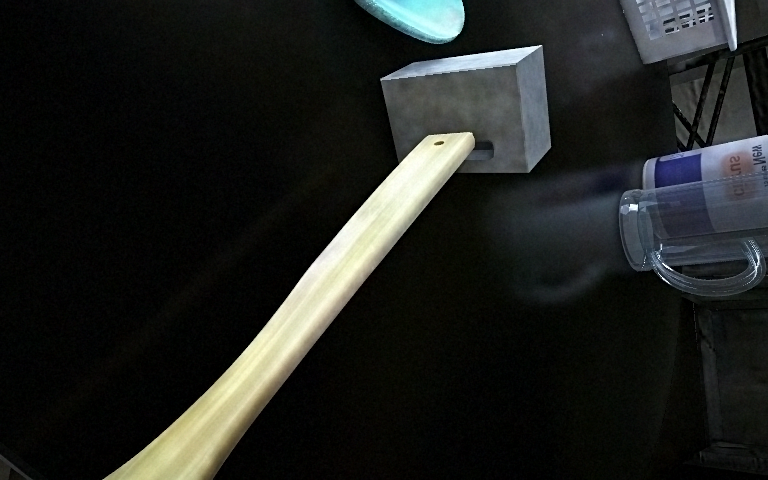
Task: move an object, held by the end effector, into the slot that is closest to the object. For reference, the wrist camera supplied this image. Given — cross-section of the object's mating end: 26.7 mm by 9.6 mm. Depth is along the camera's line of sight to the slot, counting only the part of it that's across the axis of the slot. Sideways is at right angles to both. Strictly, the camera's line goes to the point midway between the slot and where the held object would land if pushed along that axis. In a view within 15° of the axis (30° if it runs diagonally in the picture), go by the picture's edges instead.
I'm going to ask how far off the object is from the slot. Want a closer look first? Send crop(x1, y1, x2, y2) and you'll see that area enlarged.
crop(320, 30, 550, 260)
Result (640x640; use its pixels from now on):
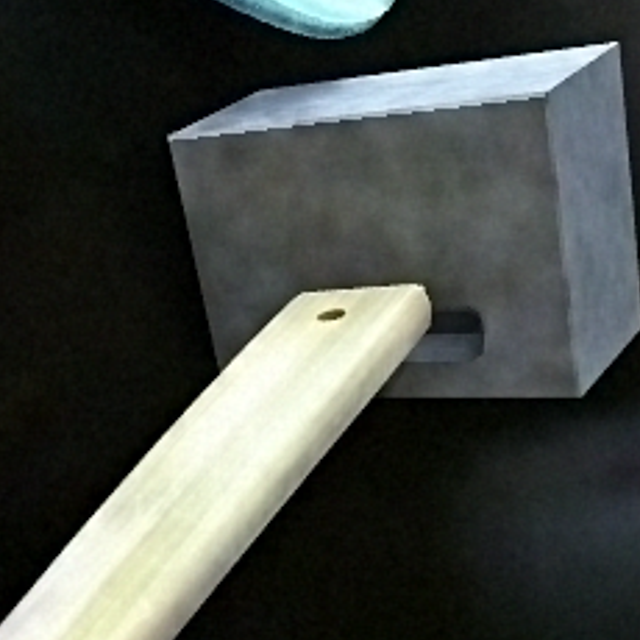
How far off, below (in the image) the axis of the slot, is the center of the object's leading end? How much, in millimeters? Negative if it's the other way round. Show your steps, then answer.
Leading end at (364,307), slot at (413,334)
Gap along the axis ≈ 9.6 mm
Pushed straight in, it lands at (387,289)
Its miss has a component of 51.4 px toward the top of the picture
Scale that way ≈ 5.43 px/mm
Offset = 51.4 / 5.43 = 9.5 mm
Answer: -9.5
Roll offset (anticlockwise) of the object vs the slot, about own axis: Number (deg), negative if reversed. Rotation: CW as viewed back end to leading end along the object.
1
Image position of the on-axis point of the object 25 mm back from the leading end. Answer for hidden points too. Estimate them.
(309,373)
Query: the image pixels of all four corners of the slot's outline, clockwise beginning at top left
(342,309), (480,304), (488,360), (352,362)
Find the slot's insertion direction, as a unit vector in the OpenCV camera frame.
[0.53, -0.48, 0.70]
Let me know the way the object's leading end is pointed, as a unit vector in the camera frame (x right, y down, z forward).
[0.46, -0.57, 0.68]
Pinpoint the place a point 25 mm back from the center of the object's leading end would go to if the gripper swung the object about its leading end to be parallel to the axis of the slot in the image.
(298,358)
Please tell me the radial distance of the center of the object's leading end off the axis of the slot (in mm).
9.6 mm
